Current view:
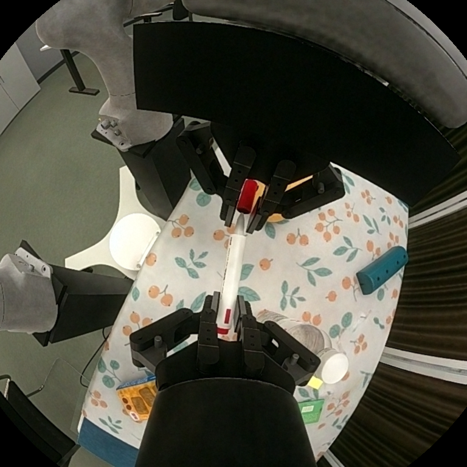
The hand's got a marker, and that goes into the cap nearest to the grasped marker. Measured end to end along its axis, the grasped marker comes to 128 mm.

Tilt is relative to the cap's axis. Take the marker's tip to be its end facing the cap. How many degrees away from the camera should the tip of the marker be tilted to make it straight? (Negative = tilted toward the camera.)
4°
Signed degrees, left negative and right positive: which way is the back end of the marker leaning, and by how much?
+6°
